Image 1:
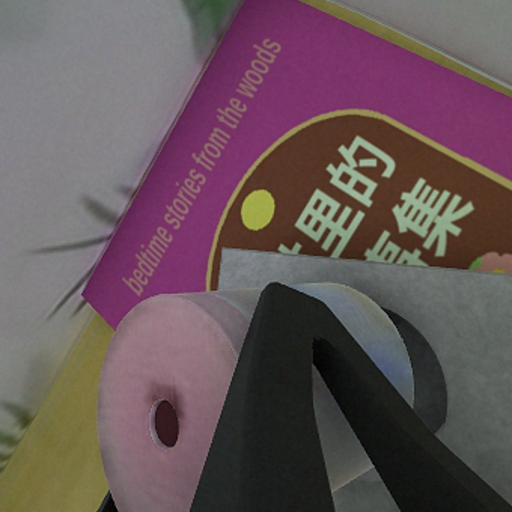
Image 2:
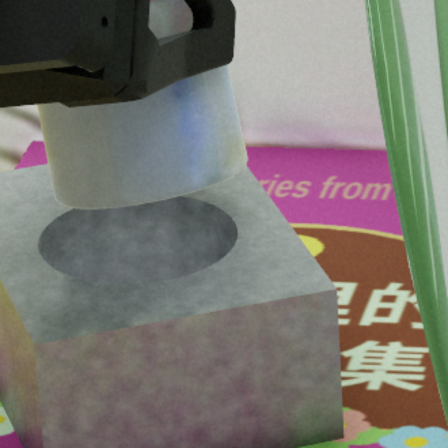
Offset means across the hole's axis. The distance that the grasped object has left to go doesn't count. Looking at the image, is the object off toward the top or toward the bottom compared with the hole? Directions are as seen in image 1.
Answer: It's off toward the top of the image.
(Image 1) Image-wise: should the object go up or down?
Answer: Down
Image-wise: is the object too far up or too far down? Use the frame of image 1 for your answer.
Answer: Too far up
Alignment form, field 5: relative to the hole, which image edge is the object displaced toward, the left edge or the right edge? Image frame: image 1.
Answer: Left edge
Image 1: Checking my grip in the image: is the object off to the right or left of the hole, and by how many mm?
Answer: Left, 4.0 mm
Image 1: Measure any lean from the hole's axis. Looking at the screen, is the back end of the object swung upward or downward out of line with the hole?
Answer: downward
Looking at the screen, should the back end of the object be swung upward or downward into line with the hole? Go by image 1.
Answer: upward
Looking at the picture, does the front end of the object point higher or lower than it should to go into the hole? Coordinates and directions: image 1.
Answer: higher
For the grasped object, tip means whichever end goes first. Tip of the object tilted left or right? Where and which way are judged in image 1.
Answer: Right
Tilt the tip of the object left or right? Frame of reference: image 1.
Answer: Left
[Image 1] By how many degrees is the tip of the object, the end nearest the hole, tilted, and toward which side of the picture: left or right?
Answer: 16° to the right
